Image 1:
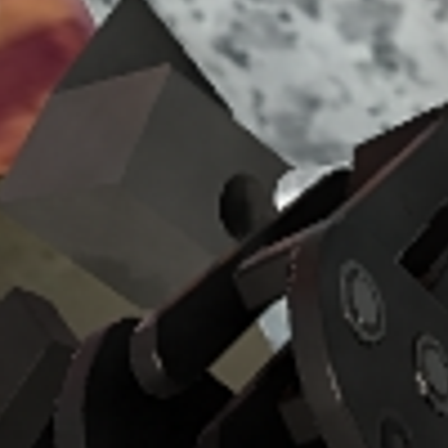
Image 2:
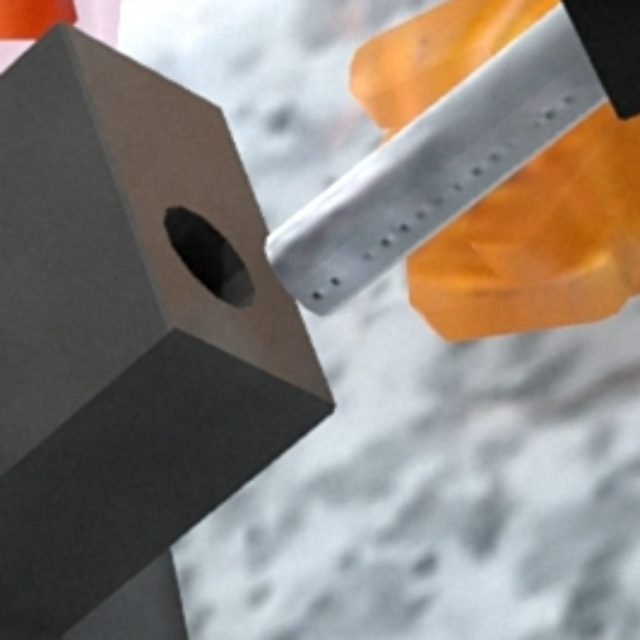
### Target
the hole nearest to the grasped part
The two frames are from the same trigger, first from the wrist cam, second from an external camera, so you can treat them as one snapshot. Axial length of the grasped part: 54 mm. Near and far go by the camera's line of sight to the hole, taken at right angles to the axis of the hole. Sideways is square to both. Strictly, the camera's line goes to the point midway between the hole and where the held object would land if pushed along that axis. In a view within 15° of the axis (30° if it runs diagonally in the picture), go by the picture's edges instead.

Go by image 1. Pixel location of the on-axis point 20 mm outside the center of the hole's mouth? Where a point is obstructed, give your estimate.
(336, 194)
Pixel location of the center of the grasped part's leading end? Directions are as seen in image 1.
(293, 198)
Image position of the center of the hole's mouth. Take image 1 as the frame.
(244, 207)
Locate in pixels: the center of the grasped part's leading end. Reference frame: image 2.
(299, 276)
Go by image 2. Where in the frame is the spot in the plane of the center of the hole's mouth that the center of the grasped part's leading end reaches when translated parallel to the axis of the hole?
(254, 314)
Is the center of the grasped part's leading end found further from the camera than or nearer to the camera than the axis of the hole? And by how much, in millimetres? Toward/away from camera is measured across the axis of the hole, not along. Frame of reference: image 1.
Further, 6 mm
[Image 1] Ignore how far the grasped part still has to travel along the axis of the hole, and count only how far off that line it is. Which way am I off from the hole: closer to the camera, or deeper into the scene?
Deeper into the scene.
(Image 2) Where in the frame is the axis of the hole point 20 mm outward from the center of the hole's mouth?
(389, 101)
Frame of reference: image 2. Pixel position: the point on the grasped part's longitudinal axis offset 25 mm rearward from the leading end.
(538, 87)
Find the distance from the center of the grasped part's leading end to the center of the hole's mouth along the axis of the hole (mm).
5 mm
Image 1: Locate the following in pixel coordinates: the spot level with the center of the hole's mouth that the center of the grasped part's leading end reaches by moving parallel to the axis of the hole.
(271, 202)
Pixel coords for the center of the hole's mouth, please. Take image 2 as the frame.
(209, 256)
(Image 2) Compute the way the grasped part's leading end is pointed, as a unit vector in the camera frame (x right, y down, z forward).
[-0.70, 0.55, 0.45]
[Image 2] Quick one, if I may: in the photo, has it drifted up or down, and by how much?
Down, 6 mm
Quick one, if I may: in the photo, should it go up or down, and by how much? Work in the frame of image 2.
Up, 6 mm
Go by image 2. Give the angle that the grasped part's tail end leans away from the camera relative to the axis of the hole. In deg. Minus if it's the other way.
0
